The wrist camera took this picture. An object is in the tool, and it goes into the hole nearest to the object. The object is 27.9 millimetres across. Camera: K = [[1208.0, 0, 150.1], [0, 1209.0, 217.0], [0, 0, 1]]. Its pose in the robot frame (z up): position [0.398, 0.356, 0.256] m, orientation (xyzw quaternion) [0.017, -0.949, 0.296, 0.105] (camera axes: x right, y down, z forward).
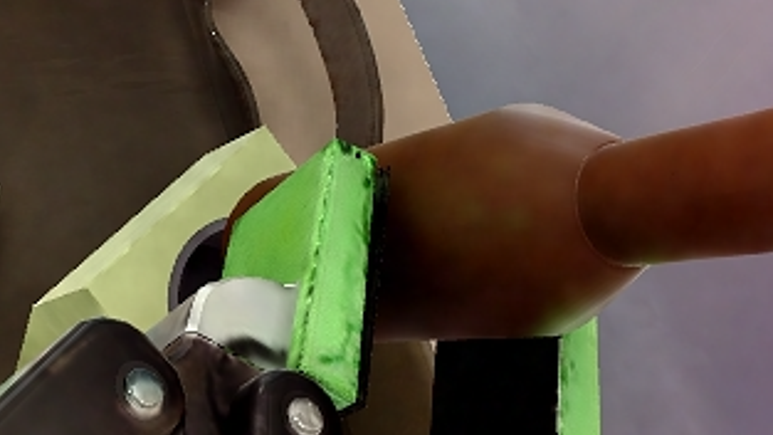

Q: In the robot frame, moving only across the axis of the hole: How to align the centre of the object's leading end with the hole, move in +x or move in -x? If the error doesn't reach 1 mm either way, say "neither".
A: -x
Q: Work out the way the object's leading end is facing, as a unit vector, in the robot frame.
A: [0.19, -0.44, -0.88]
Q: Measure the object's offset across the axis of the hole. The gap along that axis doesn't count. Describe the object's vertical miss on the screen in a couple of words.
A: Too far up
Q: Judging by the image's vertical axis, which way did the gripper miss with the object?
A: Up
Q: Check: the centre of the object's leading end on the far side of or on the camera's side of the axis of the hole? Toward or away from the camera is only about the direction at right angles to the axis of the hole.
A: camera's side
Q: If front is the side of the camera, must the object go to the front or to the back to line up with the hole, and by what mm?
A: To the back, 11 mm.
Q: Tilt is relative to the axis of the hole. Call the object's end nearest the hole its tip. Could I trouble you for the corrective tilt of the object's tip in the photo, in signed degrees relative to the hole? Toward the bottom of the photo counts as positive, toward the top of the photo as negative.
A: +4°
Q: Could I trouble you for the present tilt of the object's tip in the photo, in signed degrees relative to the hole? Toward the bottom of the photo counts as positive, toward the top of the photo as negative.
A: -4°
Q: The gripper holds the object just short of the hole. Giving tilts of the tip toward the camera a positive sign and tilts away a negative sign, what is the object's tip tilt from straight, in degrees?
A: -4°
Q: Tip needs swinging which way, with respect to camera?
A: Toward the camera.
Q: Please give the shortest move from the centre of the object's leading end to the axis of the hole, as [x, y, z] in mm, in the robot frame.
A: [-12.0, 0.4, -3.2]
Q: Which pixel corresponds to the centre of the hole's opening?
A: (249, 305)
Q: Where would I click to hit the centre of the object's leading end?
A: (297, 258)
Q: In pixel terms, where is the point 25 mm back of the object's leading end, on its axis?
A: (383, 244)
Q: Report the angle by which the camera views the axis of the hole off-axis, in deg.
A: 31
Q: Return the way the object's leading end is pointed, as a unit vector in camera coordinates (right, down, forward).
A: [-0.38, 0.11, 0.92]
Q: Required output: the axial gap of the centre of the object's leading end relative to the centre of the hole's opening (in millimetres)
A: 37
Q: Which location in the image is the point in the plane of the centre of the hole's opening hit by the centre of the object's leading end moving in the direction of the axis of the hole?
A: (193, 290)
